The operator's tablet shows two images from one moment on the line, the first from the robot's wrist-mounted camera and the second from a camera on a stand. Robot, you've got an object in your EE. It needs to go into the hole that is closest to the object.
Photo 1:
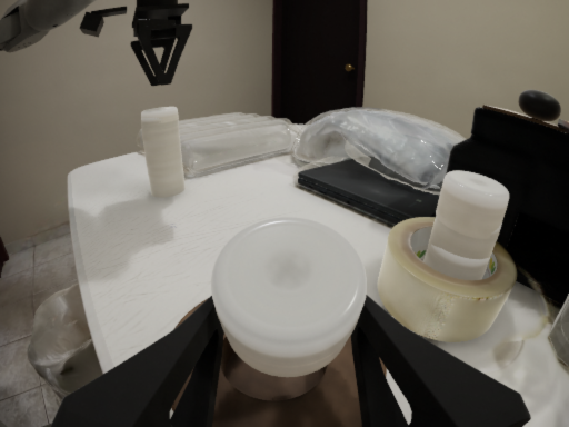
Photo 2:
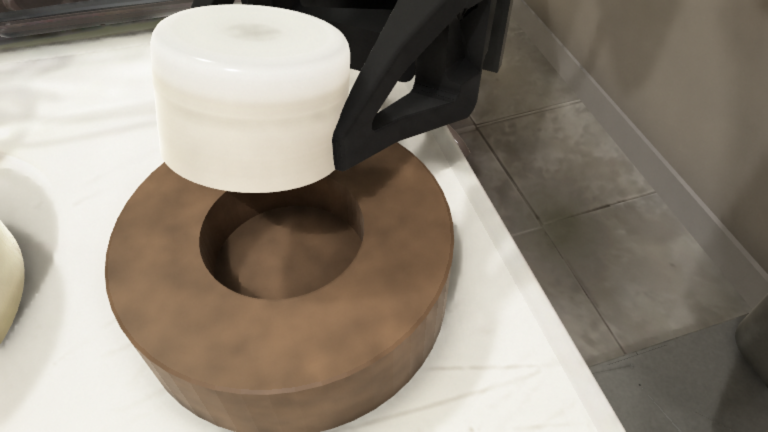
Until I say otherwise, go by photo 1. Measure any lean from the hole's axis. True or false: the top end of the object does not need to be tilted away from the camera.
False
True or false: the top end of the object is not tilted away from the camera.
True
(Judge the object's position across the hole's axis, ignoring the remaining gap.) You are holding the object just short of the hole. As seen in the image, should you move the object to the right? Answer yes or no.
No
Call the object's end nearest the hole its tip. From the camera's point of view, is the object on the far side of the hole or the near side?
The near side
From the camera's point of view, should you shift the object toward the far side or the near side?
The far side
